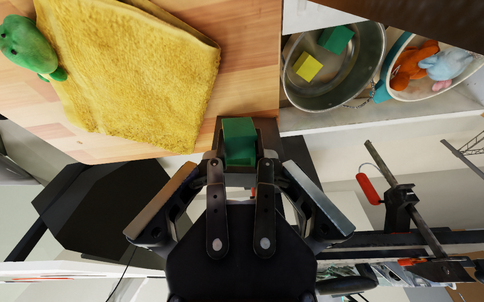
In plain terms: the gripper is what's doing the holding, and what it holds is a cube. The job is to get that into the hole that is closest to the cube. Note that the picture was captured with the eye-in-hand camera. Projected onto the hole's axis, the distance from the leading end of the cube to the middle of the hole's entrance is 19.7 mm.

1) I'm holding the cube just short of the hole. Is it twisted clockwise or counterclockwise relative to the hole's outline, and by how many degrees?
Counterclockwise, 9 degrees.
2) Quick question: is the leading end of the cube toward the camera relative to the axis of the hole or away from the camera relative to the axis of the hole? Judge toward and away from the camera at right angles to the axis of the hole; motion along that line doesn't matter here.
Toward
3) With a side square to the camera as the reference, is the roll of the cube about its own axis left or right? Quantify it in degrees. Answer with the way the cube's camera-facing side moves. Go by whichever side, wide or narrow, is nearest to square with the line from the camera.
9° right
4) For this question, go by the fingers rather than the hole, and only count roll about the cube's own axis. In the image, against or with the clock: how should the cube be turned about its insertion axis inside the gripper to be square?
with the clock
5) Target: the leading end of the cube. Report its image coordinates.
(238, 148)
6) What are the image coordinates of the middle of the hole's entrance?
(239, 153)
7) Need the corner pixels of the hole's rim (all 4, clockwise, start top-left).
(226, 143), (251, 144), (252, 164), (224, 164)
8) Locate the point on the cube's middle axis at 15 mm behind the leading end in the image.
(238, 137)
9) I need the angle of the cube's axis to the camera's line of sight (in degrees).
45
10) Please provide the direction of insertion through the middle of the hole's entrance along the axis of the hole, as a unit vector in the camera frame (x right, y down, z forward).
[-0.05, 0.64, 0.77]
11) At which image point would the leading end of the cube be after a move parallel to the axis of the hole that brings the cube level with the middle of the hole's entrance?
(237, 159)
